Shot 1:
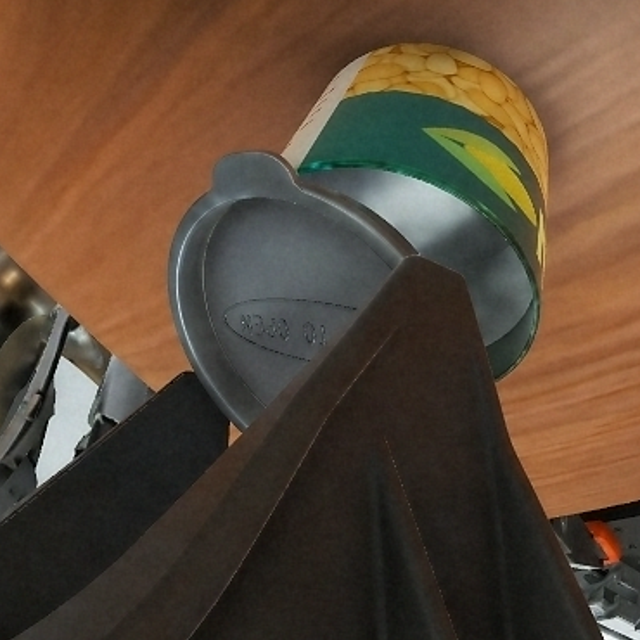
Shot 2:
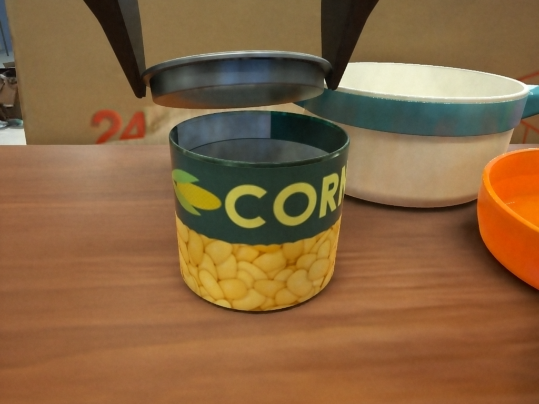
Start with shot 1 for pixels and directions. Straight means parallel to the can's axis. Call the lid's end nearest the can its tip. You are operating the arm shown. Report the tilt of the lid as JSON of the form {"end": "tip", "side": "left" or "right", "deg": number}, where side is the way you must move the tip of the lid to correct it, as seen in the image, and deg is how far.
{"end": "tip", "side": "left", "deg": 18.0}

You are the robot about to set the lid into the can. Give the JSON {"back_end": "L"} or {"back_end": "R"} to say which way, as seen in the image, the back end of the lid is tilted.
{"back_end": "L"}

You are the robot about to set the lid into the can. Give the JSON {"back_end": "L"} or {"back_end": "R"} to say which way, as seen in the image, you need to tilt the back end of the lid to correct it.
{"back_end": "R"}

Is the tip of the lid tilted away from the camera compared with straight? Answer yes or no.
yes

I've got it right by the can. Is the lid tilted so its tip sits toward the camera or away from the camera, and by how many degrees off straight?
Tip away from the camera, 7.9°

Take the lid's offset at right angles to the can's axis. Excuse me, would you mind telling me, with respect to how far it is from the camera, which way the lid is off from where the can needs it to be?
Too far from the camera

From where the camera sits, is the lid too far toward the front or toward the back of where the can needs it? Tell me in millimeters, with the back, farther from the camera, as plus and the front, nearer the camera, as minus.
+2.8 mm

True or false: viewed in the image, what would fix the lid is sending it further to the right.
True

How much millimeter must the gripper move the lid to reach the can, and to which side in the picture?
8.4 mm to the right

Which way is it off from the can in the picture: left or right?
Left
